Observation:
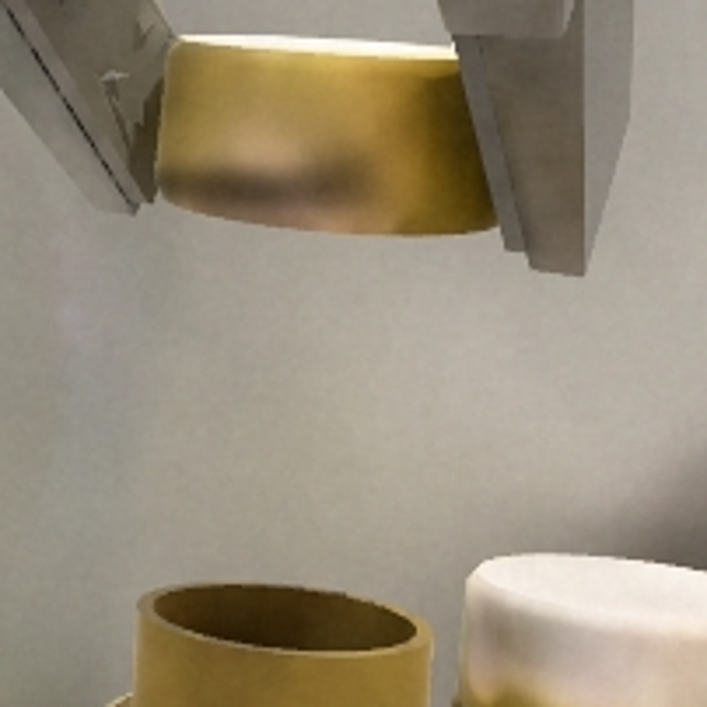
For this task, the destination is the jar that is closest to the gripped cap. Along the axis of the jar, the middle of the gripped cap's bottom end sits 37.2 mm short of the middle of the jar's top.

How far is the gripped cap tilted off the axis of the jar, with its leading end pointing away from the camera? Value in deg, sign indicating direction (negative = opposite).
10
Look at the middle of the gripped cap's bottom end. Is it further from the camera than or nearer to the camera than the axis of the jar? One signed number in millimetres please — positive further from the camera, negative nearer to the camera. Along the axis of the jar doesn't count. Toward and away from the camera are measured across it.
5.1
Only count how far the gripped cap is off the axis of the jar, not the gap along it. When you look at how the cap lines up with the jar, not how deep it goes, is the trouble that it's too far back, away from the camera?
Yes
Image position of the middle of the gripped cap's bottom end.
(327, 205)
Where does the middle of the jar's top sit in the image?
(282, 615)
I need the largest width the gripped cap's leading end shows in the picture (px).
356
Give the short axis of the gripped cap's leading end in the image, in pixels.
51
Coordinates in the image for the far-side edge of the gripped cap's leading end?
(329, 182)
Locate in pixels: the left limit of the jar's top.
(136, 600)
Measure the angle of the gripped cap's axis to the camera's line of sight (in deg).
82
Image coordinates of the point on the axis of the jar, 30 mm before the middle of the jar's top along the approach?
(302, 284)
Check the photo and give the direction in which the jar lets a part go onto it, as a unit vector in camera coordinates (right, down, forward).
[-0.05, 1.00, 0.07]
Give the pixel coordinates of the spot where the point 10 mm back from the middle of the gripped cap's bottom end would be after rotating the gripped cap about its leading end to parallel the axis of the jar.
(334, 95)
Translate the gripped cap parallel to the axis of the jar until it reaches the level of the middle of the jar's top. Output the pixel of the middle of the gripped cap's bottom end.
(302, 604)
